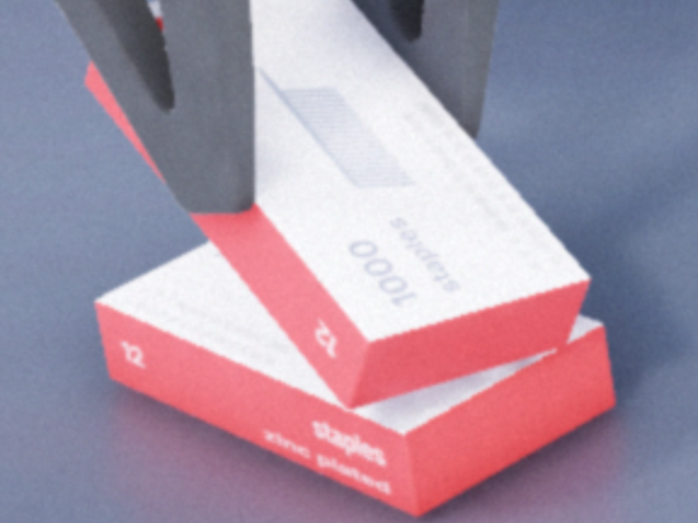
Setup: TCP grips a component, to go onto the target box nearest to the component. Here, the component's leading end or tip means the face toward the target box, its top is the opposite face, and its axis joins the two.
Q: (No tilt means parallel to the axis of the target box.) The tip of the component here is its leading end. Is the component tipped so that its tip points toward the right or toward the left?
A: Its tip points toward the left.
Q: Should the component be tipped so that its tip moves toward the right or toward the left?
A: Its tip should move toward the right.
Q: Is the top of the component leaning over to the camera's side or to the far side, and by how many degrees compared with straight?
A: To the camera's side, 17 degrees.
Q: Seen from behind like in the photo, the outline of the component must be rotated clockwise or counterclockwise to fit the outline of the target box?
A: counterclockwise
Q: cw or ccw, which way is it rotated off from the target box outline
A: cw
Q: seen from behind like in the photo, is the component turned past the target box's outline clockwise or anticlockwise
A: clockwise
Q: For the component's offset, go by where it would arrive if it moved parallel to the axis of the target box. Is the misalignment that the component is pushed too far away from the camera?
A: No
